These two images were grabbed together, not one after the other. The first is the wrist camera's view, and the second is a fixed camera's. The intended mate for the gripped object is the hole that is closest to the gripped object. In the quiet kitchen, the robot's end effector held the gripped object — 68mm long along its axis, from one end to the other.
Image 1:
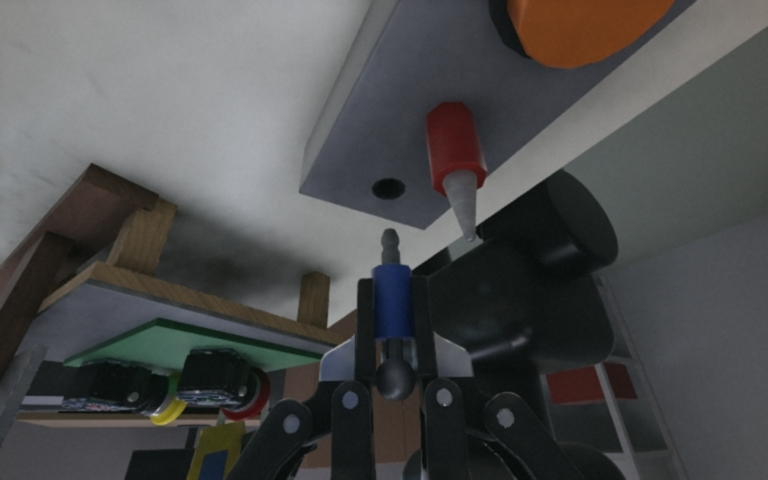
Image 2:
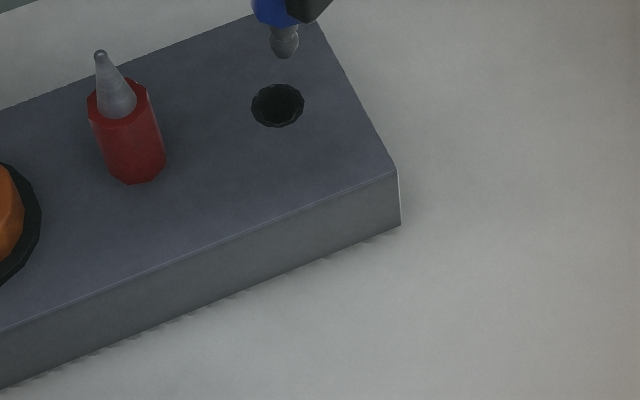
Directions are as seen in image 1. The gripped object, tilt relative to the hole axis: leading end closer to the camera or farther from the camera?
Closer
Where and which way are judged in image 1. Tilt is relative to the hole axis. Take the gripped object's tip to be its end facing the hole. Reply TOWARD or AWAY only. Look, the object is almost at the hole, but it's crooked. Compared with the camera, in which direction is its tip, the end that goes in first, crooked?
TOWARD
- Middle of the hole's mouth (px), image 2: (277, 105)
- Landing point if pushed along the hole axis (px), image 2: (290, 91)
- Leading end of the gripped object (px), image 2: (284, 53)
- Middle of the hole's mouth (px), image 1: (388, 189)
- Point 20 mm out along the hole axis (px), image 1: (390, 226)
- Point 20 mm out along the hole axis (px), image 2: (269, 63)
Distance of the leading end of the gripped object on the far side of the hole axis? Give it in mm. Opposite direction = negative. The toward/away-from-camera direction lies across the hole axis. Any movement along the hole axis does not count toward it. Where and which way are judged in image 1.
6
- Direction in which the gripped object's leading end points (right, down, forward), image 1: [-0.03, -0.92, 0.39]
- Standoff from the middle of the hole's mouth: 18 mm
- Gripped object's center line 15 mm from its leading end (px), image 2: (283, 14)
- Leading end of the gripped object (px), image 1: (389, 230)
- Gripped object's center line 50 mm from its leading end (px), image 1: (394, 350)
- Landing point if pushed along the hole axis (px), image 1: (388, 197)
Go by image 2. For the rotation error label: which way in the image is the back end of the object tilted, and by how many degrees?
Right, 6°
